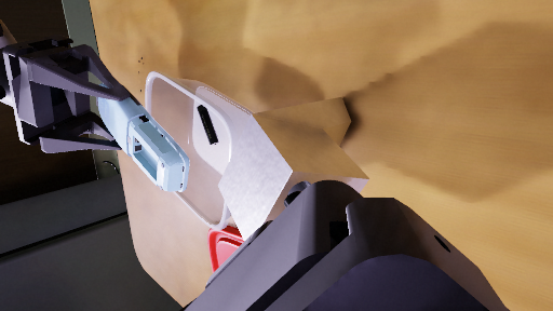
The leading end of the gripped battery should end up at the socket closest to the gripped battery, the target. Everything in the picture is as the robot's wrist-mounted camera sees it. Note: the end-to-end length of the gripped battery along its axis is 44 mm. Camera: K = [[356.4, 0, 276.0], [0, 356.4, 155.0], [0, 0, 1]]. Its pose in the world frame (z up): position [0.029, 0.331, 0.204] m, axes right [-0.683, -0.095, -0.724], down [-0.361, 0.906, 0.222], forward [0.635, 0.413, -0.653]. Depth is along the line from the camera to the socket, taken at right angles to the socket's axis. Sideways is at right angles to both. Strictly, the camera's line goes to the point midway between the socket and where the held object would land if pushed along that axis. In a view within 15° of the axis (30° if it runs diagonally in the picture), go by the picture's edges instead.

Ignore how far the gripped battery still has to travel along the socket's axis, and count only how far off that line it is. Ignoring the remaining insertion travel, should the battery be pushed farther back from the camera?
Yes.
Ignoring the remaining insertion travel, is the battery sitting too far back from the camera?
No.
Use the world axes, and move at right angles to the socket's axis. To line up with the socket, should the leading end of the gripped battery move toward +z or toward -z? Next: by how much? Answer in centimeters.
-z, 0.7 cm
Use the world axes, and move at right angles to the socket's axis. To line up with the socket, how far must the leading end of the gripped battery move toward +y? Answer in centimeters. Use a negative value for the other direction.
+0.3
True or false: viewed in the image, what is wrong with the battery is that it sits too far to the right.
False
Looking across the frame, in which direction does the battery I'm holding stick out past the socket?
To the left.
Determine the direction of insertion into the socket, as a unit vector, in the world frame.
[0.94, -0.21, -0.27]
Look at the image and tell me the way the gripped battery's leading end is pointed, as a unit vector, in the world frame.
[0.93, -0.30, -0.19]
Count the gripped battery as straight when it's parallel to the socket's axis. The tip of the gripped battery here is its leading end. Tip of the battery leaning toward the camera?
Yes
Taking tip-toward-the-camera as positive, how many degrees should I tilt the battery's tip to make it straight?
-7 degrees
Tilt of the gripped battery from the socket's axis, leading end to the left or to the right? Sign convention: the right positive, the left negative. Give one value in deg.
0
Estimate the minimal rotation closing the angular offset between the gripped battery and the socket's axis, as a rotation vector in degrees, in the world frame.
[2, 4, 5]
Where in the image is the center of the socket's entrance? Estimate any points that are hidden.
(299, 191)
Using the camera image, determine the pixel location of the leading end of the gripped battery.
(291, 196)
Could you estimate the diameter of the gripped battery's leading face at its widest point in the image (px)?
21 px
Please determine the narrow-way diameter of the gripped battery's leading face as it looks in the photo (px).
11 px
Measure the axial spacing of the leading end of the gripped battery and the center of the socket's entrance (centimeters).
0.4 cm
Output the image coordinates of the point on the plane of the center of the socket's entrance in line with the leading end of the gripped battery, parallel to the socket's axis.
(287, 190)
